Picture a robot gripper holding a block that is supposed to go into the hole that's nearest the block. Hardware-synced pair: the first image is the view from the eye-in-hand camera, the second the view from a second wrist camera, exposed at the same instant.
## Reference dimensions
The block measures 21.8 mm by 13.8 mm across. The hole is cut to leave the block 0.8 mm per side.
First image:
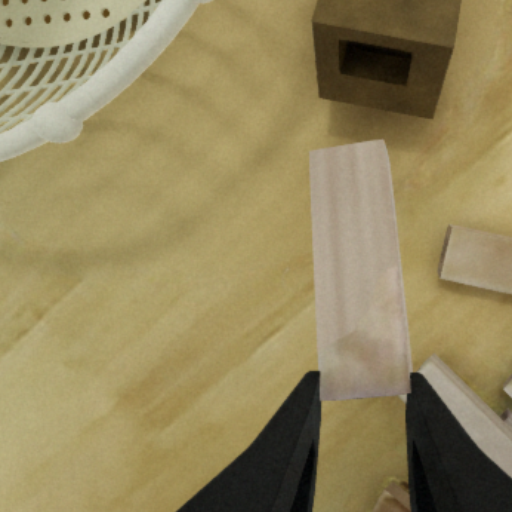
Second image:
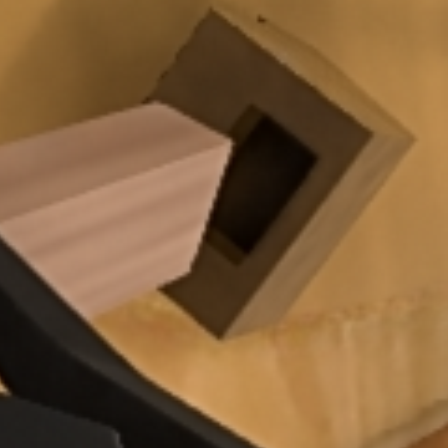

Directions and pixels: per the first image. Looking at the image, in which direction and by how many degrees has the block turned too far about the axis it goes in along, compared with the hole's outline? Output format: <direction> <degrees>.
counterclockwise 12
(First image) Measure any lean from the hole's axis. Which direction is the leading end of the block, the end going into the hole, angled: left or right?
left
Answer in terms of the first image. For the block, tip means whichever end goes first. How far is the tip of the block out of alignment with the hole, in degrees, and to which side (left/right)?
16 degrees, left
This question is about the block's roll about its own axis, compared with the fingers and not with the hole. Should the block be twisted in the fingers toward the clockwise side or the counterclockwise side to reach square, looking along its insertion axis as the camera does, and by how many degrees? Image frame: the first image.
the clockwise side, 11 degrees
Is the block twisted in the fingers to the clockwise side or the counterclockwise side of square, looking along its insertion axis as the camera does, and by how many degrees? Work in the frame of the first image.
the counterclockwise side, 11 degrees
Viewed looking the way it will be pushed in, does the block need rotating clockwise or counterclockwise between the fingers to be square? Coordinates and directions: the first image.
clockwise
